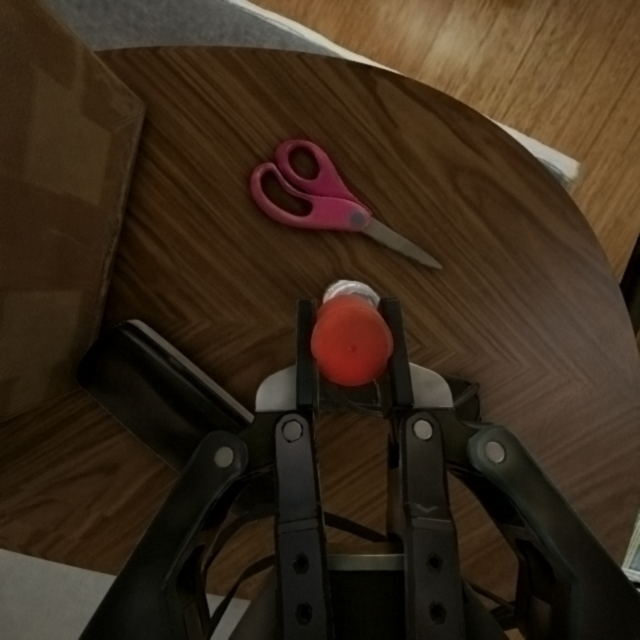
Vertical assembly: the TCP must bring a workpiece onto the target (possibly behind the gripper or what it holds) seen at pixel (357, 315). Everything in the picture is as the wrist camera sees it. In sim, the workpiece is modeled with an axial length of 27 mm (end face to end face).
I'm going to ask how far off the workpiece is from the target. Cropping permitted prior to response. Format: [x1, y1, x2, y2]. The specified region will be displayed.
[260, 260, 400, 400]
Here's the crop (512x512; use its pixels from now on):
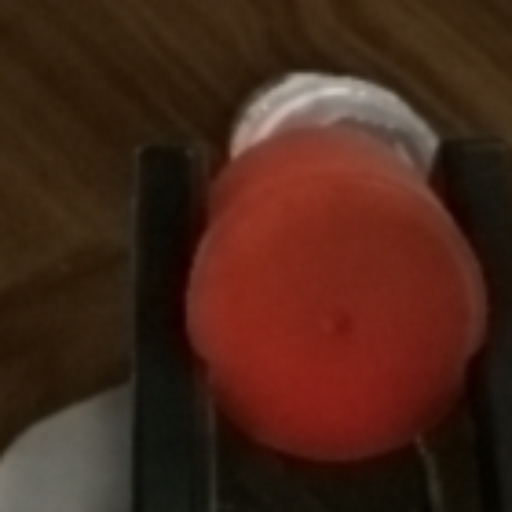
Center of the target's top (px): (354, 202)
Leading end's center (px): (317, 248)
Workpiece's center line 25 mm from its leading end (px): (336, 319)
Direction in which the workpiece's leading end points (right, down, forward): [0.01, -0.22, 0.97]

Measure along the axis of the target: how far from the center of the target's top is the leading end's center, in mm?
Hard to tell when looking along the axis: roughly 0 to 10 mm. A side view would settle it.
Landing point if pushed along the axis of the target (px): (315, 244)
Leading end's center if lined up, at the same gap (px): (358, 205)

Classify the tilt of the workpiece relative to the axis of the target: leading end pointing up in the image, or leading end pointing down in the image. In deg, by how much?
Up, 6°

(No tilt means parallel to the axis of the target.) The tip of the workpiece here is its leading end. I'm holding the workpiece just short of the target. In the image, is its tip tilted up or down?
Up

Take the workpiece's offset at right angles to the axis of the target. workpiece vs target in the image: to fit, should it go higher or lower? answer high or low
high

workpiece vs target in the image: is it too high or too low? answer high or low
low

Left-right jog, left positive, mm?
-4 mm

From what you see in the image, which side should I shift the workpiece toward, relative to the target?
The right

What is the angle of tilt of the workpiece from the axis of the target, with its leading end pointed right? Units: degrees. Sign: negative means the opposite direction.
0
